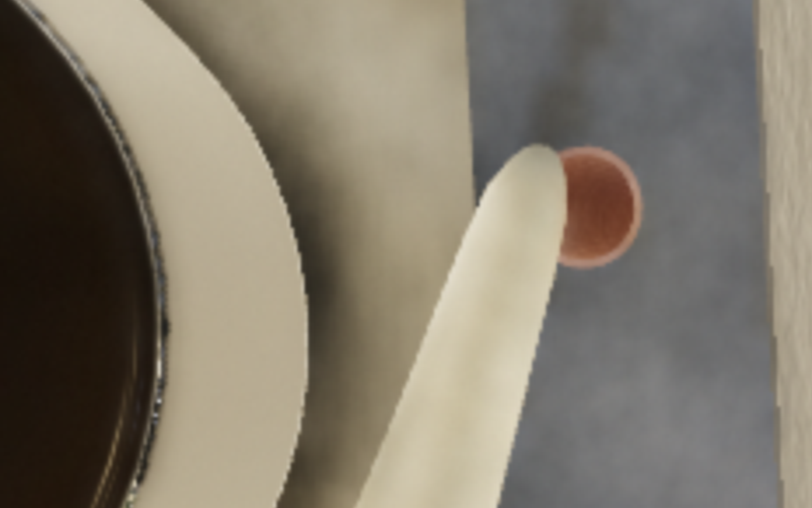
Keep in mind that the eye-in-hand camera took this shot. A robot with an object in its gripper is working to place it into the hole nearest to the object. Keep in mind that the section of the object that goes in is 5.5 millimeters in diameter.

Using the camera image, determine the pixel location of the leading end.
(540, 162)

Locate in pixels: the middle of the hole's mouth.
(584, 207)

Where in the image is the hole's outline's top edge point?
(595, 155)

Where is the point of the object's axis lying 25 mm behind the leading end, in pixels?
(513, 240)

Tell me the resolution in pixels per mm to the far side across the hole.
14.7

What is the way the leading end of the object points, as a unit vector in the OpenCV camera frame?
[-0.07, -0.32, 0.94]

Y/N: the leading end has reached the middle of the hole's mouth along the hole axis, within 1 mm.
Yes

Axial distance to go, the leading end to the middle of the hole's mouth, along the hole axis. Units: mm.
0.9 mm

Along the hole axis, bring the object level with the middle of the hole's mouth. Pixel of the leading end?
(544, 163)

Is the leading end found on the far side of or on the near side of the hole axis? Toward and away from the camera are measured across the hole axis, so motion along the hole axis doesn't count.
Far side

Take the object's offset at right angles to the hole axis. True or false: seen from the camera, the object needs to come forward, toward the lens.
True

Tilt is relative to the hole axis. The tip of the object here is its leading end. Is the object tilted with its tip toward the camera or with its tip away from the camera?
It's tilted 18° with its tip away from the camera.

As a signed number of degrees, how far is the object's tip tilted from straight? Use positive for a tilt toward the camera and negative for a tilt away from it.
-18°

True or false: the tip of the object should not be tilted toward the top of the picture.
True

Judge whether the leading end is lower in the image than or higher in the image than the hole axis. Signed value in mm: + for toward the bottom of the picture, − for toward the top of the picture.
-2.2

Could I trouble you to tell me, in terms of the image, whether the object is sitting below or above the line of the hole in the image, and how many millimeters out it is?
Above, 2.2 mm

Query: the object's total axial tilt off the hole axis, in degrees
21
